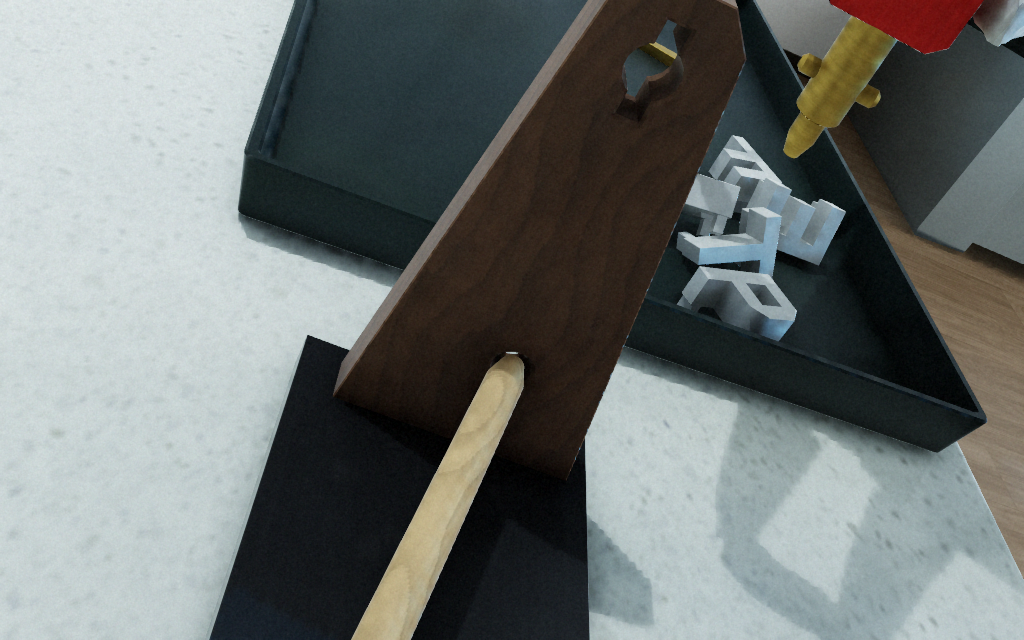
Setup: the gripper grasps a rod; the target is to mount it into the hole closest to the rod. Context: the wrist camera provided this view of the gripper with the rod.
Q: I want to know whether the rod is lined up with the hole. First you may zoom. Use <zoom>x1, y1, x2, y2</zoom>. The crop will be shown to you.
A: <zoom>420, 290, 610, 480</zoom>
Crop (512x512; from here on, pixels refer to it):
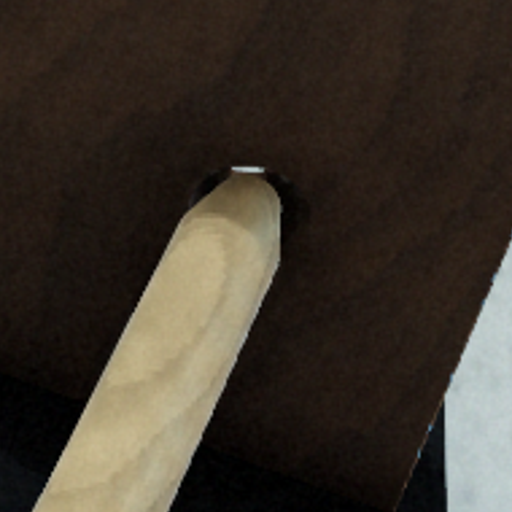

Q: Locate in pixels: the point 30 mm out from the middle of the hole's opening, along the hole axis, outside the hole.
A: (227, 491)

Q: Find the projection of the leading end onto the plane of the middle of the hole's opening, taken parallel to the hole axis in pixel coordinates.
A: (250, 185)

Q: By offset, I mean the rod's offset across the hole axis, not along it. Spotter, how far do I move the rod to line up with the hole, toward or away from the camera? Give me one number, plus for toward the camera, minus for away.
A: -3.1 mm

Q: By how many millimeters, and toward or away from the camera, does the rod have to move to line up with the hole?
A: 3.1 mm away from the camera.

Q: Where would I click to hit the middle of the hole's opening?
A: (245, 216)

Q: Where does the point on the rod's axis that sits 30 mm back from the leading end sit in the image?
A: (131, 448)

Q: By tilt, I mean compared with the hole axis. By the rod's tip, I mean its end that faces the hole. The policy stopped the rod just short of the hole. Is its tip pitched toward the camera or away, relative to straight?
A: Its tip is pitched away from the camera.

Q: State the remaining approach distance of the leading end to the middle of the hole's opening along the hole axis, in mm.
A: 2.0 mm

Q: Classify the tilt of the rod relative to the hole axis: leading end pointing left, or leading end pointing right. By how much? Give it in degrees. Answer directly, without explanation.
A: Right, 13°

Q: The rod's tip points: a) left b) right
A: b

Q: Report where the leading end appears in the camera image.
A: (248, 201)

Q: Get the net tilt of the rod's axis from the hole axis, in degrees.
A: 14°
